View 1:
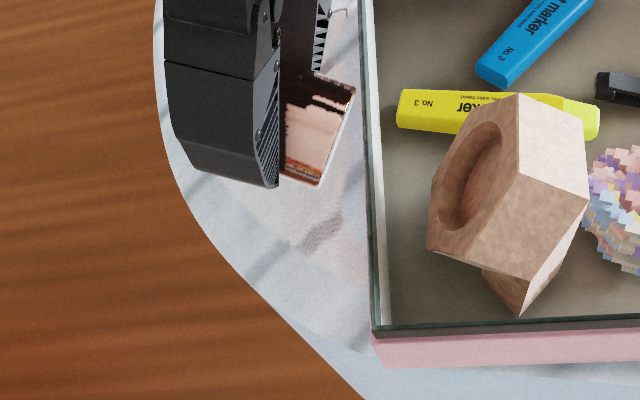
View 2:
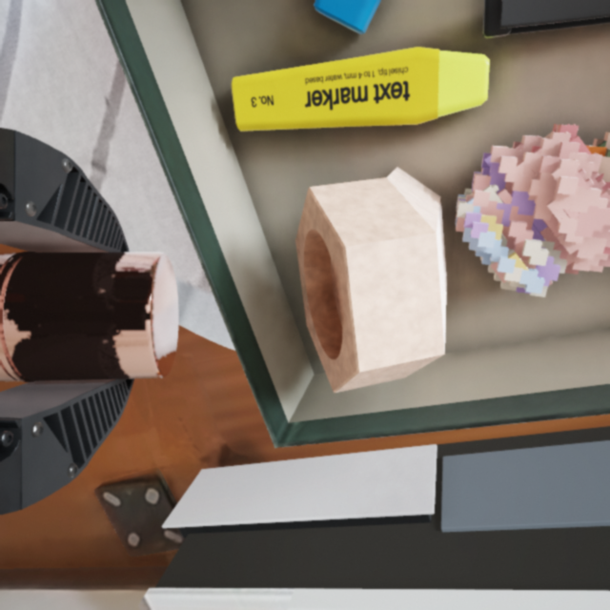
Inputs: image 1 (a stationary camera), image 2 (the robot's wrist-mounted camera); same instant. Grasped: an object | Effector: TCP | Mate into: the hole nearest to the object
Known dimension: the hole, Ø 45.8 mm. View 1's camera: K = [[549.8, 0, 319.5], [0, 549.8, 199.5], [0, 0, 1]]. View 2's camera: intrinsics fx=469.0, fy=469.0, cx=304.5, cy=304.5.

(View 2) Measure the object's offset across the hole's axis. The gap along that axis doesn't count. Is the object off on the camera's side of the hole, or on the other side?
the other side

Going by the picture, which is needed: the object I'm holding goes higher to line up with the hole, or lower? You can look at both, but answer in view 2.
lower

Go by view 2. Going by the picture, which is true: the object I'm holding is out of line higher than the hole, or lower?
higher

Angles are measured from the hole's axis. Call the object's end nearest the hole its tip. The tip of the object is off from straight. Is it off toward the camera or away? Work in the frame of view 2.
toward

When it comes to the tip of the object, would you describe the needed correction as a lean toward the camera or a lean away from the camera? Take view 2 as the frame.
Away

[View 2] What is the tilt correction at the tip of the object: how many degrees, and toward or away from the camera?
8° away from the camera

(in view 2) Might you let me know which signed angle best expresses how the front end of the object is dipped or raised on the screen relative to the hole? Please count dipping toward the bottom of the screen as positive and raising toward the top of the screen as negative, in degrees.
+9°

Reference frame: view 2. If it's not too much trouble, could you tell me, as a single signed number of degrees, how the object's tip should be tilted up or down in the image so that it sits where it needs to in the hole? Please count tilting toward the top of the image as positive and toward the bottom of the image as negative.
+9°

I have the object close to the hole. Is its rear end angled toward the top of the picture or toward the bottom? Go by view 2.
Top
